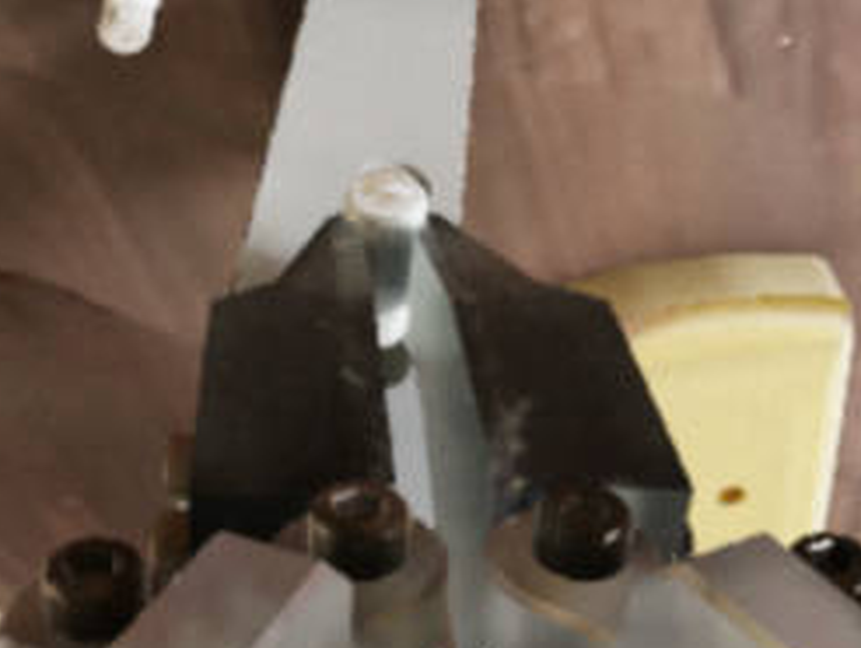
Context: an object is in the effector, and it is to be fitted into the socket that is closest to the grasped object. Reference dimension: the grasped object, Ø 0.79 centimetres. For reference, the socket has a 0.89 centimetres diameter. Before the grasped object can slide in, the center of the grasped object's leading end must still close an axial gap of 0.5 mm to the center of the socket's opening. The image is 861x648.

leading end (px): (375, 327)
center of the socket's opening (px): (370, 356)
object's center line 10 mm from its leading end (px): (380, 261)
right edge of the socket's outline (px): (411, 369)
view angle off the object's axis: 42.4°
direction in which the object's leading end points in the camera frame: [-0.04, 0.58, 0.81]
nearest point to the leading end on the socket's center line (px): (371, 352)
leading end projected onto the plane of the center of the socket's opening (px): (373, 330)

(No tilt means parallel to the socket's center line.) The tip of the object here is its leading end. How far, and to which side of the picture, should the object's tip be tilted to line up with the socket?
8.9° to the left

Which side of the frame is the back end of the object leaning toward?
Left

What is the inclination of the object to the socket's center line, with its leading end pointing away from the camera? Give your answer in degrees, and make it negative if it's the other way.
2.6

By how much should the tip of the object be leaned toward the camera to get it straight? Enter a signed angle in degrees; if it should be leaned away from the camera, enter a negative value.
2.6°

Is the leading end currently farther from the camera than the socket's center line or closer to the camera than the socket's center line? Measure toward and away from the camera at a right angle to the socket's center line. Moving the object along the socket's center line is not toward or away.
farther

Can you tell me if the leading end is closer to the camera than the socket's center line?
no
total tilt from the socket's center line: 9.3°
